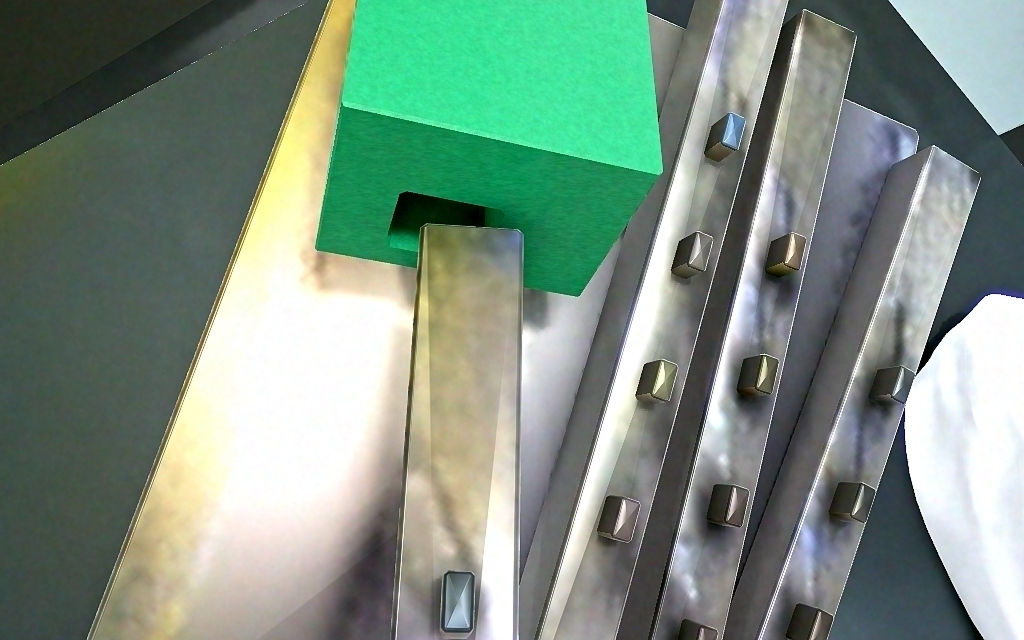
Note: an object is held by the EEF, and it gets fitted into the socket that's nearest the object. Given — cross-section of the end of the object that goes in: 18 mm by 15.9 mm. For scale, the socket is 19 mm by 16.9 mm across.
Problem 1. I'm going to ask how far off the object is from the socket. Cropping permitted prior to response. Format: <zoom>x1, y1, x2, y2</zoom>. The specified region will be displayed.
<zoom>170, 130, 680, 640</zoom>
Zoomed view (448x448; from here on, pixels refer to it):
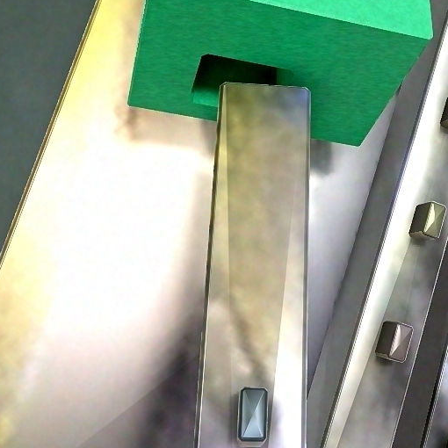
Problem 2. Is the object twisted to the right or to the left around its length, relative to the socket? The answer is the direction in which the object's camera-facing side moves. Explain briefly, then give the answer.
Across its leading end, its midline runs from (219, 99) to (307, 105)
Matched to the socket, that would run from (220, 95) to (305, 109)
So it's rolled about 11° to the left
Answer: left
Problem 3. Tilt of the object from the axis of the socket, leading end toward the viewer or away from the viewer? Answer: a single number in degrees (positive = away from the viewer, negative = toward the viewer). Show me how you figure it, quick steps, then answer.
Leading end at (263, 102)
50 mm back along its center line: (253, 345)
If it were straight, that would be at (252, 336)
The difference has a component of 10.1 px away from the viewer
At about 1.91 px/mm, that's 10.1 / 1.91 = 5.3 mm
Its back end leans asin(5.3 / 50) = 6° that way, so its leading end points toward the viewer
Answer: -6
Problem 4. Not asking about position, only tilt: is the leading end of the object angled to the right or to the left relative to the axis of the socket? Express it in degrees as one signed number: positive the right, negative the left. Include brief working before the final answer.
Leading end at (263, 102)
50 mm back along its center line: (253, 345)
If it were straight, that would be at (252, 336)
The difference has a component of 1.6 px to the right
At about 5.73 px/mm, that's 1.6 / 5.73 = 0.3 mm
Its back end leans asin(0.3 / 50) = 0° that way
Answer: 0
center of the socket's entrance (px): (240, 86)
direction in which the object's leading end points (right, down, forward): [0.02, -0.90, 0.43]
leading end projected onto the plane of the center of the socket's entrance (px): (264, 87)
